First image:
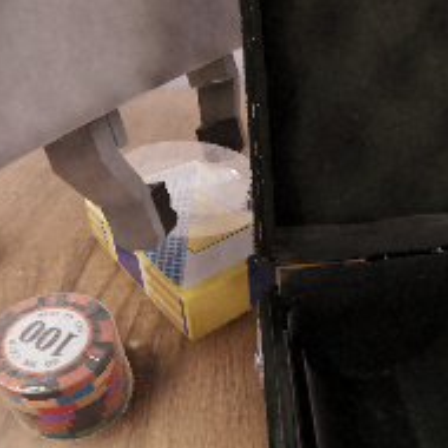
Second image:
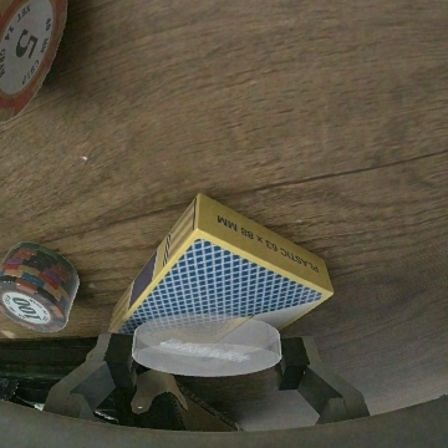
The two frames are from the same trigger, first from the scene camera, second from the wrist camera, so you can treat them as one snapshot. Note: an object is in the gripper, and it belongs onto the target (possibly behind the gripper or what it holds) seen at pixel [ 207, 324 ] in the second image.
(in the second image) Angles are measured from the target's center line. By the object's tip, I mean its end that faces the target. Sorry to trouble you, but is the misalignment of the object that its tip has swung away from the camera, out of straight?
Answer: No
